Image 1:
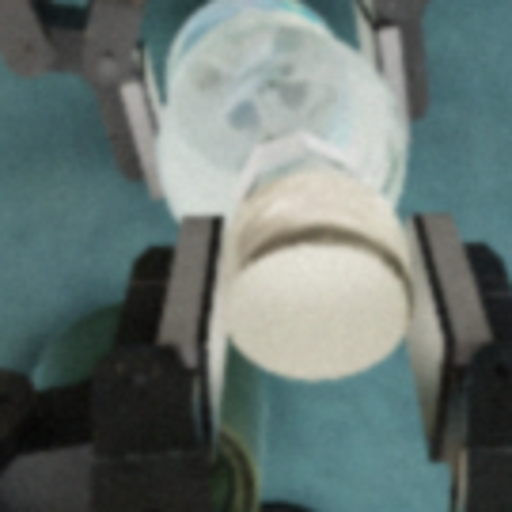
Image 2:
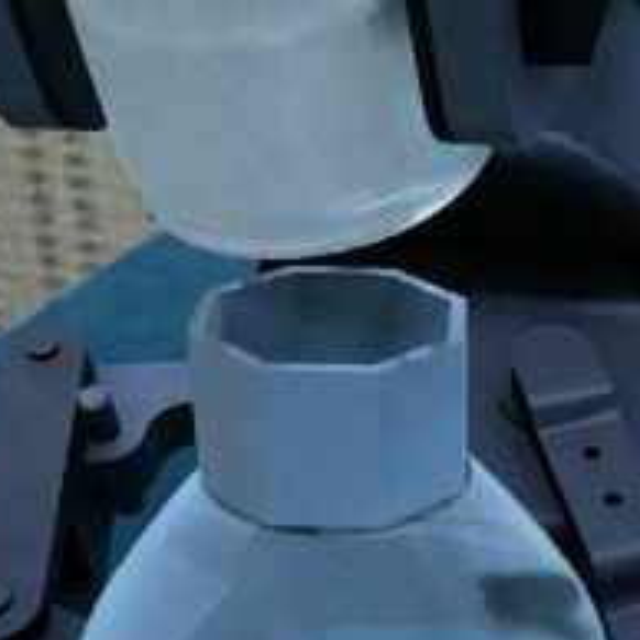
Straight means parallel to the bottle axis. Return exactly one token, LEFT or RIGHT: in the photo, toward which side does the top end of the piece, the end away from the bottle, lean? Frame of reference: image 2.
LEFT
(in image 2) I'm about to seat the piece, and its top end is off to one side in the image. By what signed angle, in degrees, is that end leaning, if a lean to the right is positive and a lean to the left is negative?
-11.5°
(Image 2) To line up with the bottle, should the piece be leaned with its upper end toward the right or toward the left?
Its upper end should be leaned toward the right.
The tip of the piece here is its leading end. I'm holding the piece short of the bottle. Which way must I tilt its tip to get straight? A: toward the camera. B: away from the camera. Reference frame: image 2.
A
